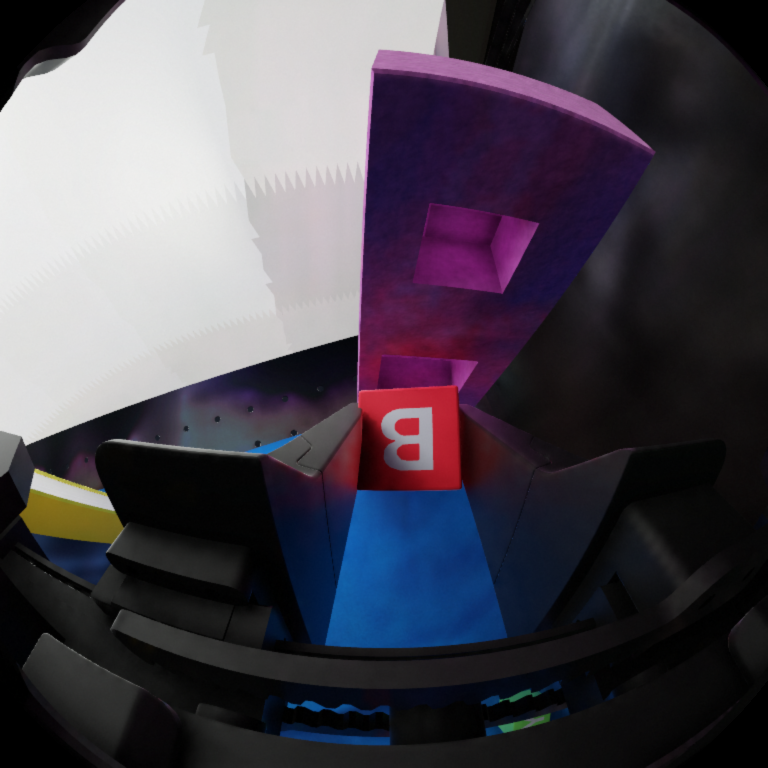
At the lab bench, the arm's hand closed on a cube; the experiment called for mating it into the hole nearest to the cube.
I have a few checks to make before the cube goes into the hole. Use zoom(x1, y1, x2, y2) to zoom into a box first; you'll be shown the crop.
zoom(290, 300, 540, 550)
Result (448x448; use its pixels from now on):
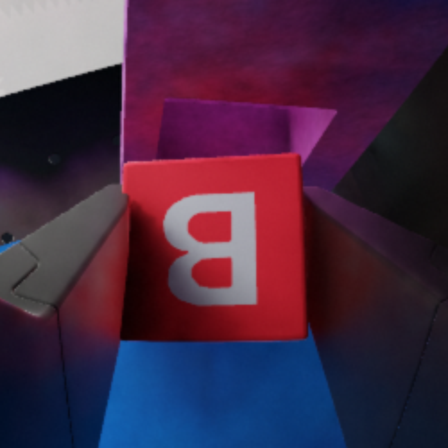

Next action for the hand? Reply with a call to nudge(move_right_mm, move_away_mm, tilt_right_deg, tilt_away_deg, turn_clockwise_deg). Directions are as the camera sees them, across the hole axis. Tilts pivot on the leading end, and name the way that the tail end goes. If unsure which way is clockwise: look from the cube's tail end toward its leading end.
nudge(3.4, 3.3, 0, -7, 16)

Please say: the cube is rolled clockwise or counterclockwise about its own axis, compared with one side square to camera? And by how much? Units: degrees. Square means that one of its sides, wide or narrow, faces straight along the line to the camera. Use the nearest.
Counterclockwise, 7°

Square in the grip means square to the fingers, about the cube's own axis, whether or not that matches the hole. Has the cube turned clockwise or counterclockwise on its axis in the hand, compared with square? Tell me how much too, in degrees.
Counterclockwise, 13°

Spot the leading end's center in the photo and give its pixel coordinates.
(221, 180)

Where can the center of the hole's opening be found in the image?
(237, 143)

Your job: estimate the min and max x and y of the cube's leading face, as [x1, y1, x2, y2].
[121, 151, 301, 202]

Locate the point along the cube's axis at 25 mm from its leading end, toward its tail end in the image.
(222, 315)

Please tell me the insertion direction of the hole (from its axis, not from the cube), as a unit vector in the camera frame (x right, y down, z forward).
[0.03, -0.90, 0.44]

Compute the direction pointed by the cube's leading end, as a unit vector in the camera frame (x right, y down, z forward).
[0.01, -0.95, 0.32]

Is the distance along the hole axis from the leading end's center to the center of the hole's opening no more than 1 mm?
No

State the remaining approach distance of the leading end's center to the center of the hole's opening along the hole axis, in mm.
9.4 mm

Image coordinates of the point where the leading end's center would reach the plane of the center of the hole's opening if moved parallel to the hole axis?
(220, 136)

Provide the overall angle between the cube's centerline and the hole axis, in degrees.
7°
